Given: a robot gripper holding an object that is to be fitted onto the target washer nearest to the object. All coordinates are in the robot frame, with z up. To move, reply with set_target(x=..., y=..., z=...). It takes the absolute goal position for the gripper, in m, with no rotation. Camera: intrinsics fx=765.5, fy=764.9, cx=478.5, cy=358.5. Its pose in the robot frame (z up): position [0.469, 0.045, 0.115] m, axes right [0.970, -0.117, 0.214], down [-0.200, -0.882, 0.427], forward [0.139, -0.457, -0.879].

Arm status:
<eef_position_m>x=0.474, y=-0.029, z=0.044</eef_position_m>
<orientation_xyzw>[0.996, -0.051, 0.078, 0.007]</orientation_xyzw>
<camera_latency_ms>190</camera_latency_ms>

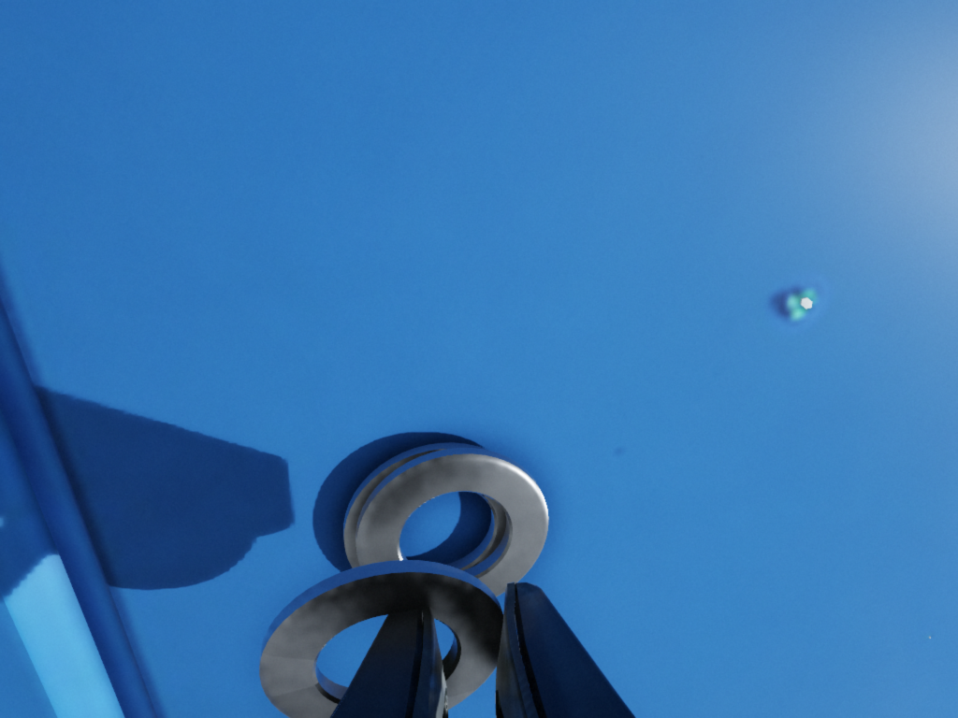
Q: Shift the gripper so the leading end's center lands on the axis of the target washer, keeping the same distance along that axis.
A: set_target(x=0.486, y=-0.033, z=0.044)
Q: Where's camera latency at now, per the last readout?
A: 190 ms
